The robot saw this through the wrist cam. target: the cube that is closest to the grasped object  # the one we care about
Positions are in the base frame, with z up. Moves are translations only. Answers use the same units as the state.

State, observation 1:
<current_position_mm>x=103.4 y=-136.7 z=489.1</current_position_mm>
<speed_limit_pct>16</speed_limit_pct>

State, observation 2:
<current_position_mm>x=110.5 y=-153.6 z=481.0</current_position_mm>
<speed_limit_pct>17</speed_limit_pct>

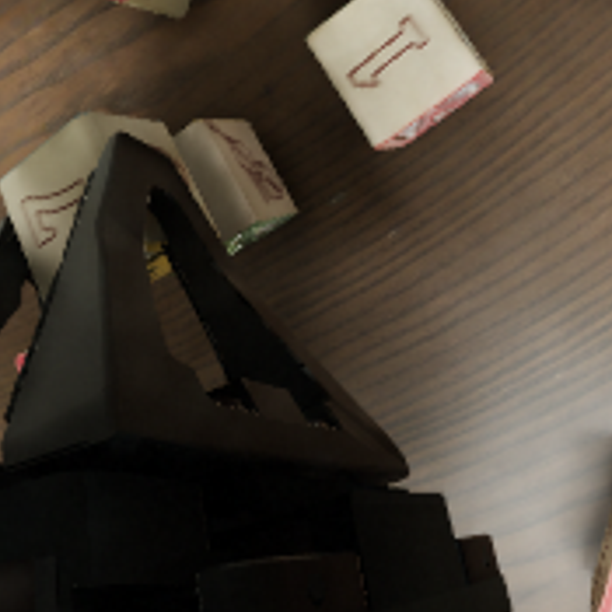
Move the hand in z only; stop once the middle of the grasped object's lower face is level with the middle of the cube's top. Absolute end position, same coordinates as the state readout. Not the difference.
x=110.5 y=-153.6 z=469.4
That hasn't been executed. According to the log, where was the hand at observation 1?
x=103.4 y=-136.7 z=489.1
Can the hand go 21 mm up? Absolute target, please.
x=110.5 y=-153.6 z=502.0
